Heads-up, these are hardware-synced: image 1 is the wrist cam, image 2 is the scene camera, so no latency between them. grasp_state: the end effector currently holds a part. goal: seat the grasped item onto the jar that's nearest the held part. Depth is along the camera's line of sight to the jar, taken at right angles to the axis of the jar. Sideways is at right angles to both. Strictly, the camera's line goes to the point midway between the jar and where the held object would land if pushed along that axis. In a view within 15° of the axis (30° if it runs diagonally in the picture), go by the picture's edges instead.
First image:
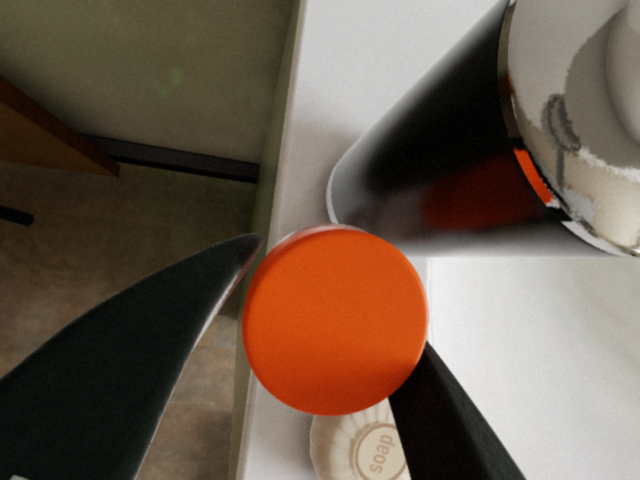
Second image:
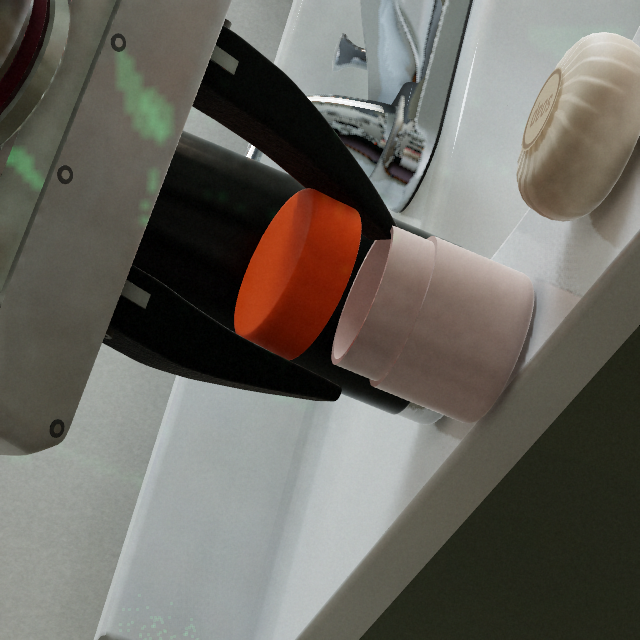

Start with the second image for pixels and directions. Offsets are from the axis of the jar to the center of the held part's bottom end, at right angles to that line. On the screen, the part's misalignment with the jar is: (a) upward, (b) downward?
(b) downward
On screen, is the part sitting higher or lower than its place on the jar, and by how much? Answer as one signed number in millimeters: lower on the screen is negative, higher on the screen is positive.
-2.4 mm
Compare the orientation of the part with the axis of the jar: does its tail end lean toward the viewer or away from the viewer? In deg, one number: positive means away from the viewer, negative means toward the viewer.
-8.4
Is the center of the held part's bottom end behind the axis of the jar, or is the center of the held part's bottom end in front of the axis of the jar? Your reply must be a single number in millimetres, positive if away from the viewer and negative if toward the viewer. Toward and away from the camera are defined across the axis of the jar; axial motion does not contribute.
-9.2
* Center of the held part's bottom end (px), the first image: (329,308)
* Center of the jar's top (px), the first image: (338,288)
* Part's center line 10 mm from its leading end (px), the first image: (335,317)
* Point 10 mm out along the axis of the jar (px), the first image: (346,291)
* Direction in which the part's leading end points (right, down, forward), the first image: [-0.16, -0.09, 0.98]
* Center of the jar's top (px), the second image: (362,294)
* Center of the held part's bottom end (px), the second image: (319,284)
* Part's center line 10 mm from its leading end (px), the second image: (292,272)
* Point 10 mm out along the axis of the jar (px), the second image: (334,283)
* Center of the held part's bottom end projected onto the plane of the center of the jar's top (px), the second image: (363,302)
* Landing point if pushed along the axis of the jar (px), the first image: (318,301)
